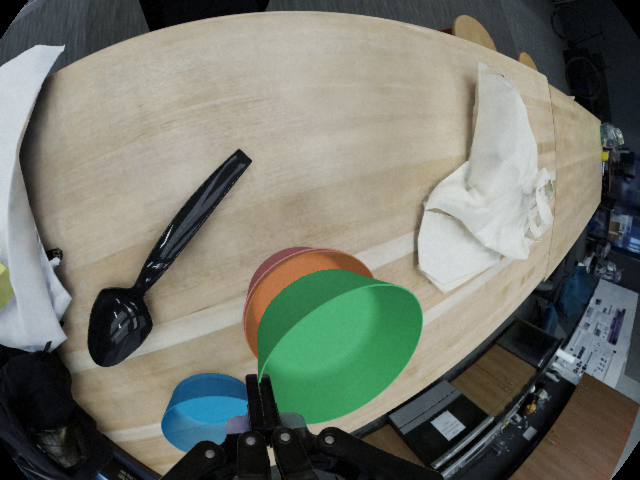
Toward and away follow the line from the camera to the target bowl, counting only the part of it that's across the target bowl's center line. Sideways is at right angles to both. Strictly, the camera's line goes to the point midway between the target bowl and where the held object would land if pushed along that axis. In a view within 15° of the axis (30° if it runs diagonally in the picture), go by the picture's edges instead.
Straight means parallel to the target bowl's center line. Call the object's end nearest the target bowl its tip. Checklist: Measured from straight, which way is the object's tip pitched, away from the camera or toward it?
The tip is pitched 6° toward the camera.

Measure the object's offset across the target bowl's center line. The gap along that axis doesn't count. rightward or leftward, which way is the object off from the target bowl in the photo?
leftward

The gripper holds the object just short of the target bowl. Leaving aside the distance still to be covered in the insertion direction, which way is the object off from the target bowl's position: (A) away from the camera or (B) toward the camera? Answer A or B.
B

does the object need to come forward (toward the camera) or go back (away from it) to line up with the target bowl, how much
back, 7.4 mm
